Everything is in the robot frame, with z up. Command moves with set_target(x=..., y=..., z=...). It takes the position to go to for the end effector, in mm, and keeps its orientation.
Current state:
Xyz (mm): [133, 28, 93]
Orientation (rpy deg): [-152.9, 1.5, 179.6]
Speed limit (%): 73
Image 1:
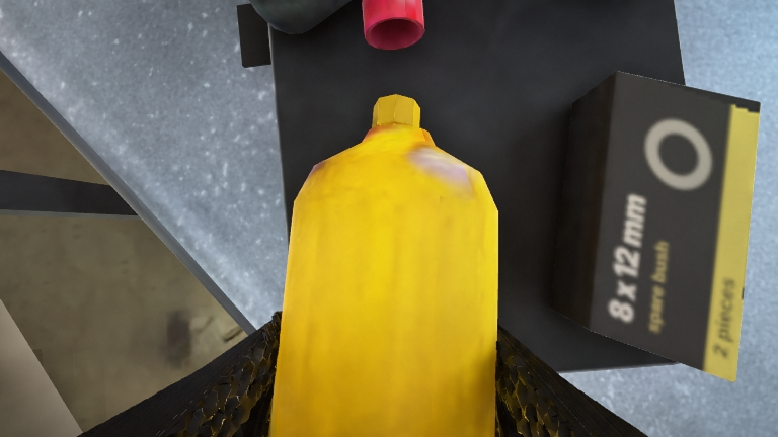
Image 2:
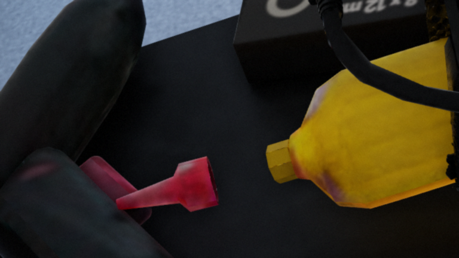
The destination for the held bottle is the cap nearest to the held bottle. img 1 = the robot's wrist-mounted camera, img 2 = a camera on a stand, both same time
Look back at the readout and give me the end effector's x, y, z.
[133, 28, 93]
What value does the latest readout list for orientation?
[-152.9, 1.5, 179.6]
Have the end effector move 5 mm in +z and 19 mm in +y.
set_target(x=133, y=47, z=98)
